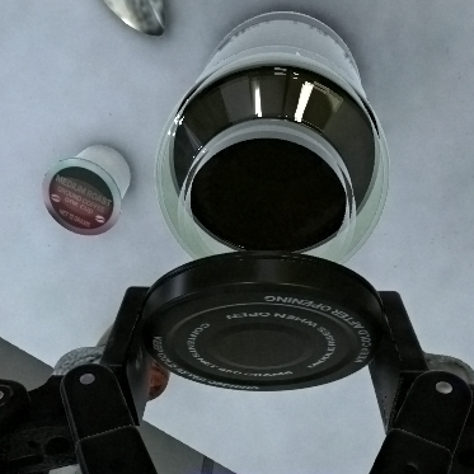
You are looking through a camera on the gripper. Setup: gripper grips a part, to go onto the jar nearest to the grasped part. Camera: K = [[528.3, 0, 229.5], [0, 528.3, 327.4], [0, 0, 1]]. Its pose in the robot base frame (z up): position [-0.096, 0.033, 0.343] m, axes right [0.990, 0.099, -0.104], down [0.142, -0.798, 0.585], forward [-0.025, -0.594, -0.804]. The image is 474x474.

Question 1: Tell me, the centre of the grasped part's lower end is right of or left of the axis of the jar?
right
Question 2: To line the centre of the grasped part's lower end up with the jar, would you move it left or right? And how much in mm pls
left, 1.9 mm
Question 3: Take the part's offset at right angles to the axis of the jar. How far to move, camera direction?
10.4 mm toward the camera.
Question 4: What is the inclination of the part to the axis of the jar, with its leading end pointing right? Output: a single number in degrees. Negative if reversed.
-5
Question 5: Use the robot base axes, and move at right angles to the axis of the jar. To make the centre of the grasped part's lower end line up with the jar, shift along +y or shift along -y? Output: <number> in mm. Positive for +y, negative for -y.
+10.3
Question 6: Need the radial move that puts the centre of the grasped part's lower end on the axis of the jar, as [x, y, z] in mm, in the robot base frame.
[-2.4, 10.3, 0.0]
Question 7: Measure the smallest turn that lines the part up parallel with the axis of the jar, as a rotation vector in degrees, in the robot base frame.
[-26, -6, 0]
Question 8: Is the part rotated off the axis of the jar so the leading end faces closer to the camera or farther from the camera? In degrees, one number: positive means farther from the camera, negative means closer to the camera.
-26
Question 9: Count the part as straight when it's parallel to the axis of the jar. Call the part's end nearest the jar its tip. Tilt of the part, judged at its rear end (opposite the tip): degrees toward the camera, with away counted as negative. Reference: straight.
-26°
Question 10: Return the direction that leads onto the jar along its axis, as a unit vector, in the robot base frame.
[0.00, 0.00, -1.00]
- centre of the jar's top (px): x=265, y=222
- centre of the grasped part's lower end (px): x=260, y=319
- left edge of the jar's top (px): x=176, y=213
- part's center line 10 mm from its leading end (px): x=260, y=350
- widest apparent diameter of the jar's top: 180 px
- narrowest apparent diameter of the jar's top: 166 px
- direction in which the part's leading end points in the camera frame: [0.03, -0.89, 0.46]
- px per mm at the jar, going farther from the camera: 2.7
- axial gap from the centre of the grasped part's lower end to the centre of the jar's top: 42.2 mm
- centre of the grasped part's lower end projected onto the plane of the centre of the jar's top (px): x=267, y=250
